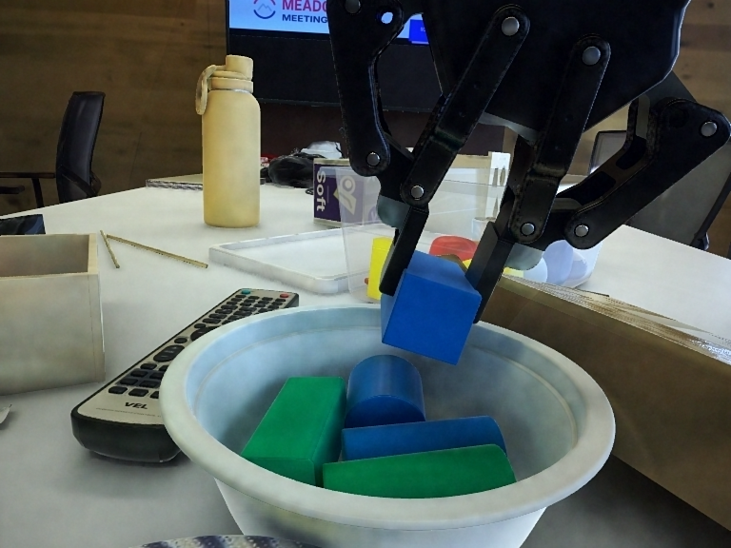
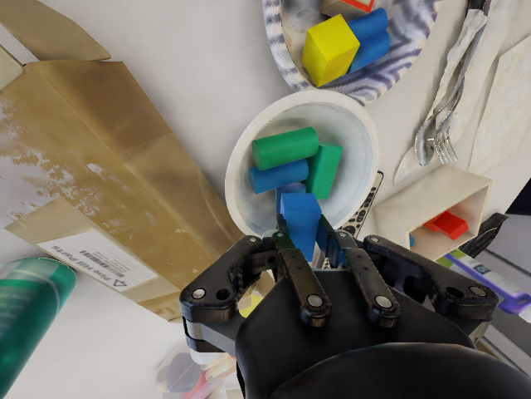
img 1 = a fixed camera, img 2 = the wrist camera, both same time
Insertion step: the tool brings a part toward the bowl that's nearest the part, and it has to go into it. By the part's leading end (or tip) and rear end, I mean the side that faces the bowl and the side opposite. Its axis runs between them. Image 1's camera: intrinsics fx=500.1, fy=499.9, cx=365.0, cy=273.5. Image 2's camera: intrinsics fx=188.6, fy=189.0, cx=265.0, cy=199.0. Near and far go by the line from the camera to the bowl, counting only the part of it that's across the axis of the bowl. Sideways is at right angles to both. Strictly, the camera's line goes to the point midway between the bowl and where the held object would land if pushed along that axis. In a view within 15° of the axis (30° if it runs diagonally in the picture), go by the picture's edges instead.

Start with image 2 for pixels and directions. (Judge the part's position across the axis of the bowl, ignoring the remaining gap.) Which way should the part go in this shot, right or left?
It should go right.

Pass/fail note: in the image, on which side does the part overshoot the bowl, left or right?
Left

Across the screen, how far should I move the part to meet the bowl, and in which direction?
31.3 mm to the right

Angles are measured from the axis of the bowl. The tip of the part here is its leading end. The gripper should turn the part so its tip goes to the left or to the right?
So the tip goes to the left.

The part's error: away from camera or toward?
Away from the camera.

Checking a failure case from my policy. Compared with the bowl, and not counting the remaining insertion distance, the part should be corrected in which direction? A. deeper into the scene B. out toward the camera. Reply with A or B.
B
